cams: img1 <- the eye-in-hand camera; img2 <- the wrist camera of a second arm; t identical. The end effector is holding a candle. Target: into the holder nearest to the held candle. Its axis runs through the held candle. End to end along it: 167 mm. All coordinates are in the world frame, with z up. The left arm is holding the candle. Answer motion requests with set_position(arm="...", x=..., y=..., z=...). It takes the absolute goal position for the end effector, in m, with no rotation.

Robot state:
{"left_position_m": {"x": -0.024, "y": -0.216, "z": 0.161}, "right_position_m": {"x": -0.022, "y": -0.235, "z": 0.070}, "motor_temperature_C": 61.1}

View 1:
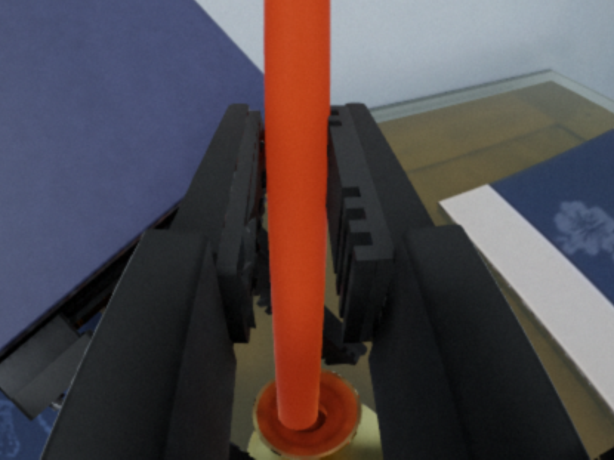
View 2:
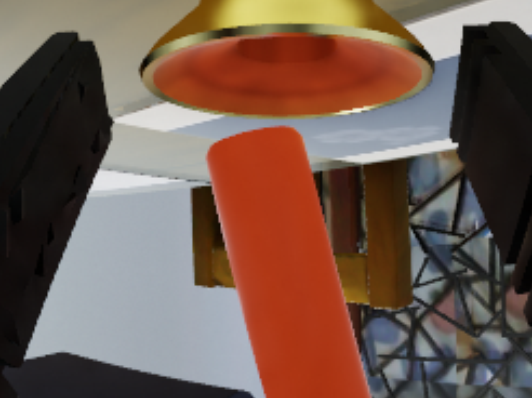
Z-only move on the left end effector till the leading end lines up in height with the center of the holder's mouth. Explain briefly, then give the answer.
Now at {"x": -0.024, "y": -0.216, "z": 0.161}
Move by {"x": 0.000, "y": 0.000, "z": -0.006}
x: -0.024 + 0.000 = -0.024
y: -0.216 + 0.000 = -0.216
z: 0.161 - 0.006 = 0.155
Final answer: set_position(arm="left", x=-0.024, y=-0.216, z=0.155)
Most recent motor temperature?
61.1 C
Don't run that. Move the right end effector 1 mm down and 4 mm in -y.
set_position(arm="right", x=-0.022, y=-0.239, z=0.069)
